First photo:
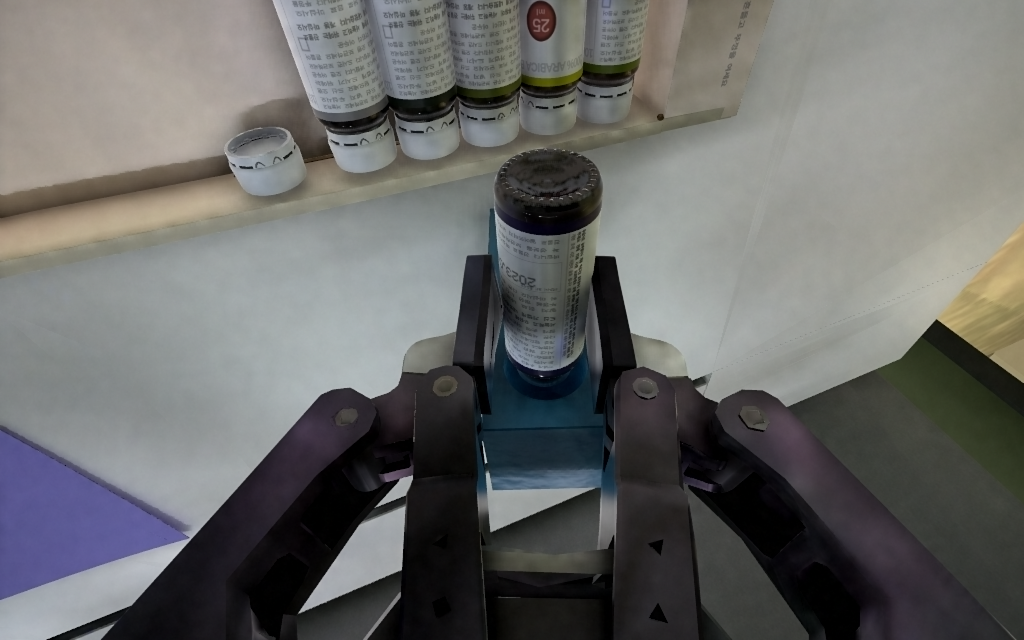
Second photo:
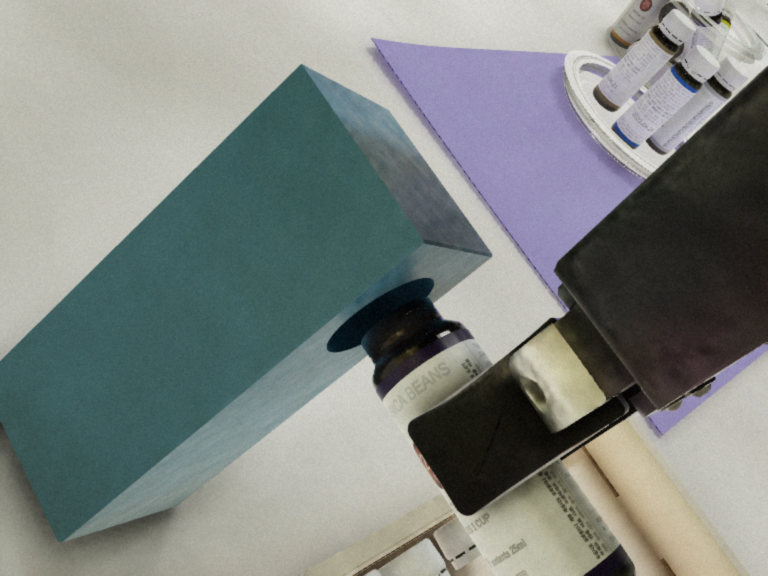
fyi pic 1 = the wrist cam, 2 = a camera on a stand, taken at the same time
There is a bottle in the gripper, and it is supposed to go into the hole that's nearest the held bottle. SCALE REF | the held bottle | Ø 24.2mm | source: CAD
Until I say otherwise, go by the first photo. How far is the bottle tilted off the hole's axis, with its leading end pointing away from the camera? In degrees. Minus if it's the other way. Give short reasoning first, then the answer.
If it were straight, the bottle would be seen about 36° from end-on
It's seen about 35° from end-on
Its rear end leans 36 - 35 = 1° closer to the camera, so its leading end points farther from the camera
=> 1

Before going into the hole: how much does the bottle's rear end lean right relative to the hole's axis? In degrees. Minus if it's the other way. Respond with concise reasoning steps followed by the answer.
Leading end at (543, 363)
50 mm back along its center line: (546, 246)
If it were straight, that would be at (544, 243)
The difference has a component of 1.7 px right
At about 4.05 px/mm, that's 1.7 / 4.05 = 0.4 mm
Its rear end leans asin(0.4 / 50) = 0° that way
=> 0

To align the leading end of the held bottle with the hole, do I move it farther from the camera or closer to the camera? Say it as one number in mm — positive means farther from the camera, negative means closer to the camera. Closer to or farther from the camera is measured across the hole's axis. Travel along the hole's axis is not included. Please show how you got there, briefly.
The first photo: leading end at (543, 363), hole at (545, 364)
The second photo: leading end at (395, 322), hole at (381, 316)
Let g be the gap along the axis, d the offset away from the first photo's camera, and s the offset to the right in the first photo
s ≈ -0.5 mm
In the first photo it looks 0.3 mm out along the axis: 0.59 g + 0.81 d = 0.3
In the second photo it looks 2.9 mm out along the axis: 0.97 g + 0.08 d - 0.24 s = 2.9
Solving: g = 3.0 mm, d = -1.8 mm
=> 1.8

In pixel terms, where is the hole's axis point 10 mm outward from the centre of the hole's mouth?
(545, 345)

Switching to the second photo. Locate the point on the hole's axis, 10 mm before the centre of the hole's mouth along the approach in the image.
(405, 353)

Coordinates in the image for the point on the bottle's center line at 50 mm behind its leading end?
(530, 519)

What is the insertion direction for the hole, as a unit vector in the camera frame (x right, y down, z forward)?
[-0.53, -0.80, 0.28]

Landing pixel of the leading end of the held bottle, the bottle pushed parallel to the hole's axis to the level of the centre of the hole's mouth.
(388, 311)

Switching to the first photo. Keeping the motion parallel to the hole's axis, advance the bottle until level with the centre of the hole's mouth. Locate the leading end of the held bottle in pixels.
(543, 368)
